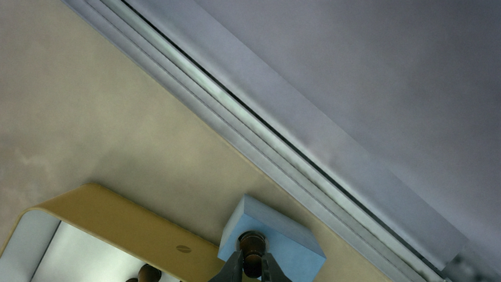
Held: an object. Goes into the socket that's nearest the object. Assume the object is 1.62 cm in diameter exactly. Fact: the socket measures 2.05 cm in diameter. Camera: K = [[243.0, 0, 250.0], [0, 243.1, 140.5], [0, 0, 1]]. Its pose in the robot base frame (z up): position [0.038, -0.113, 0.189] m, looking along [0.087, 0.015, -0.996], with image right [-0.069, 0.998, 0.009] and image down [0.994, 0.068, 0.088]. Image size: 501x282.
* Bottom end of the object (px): (252, 243)
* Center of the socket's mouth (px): (252, 246)
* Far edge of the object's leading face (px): (252, 255)
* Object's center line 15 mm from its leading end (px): (253, 257)
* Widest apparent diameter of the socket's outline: 32 px
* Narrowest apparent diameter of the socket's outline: 31 px
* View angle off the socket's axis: 28 degrees
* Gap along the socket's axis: 2 mm
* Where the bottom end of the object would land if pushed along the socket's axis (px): (252, 242)
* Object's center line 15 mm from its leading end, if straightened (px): (252, 257)
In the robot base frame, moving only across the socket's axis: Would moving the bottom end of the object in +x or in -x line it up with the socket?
+x
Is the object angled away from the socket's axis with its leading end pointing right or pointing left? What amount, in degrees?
Left, 1 degree
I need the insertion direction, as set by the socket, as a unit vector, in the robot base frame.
[0.00, 0.00, -1.00]
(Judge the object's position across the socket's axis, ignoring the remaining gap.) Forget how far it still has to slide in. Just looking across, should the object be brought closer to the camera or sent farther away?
farther away
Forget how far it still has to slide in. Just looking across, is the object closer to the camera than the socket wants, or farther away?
closer
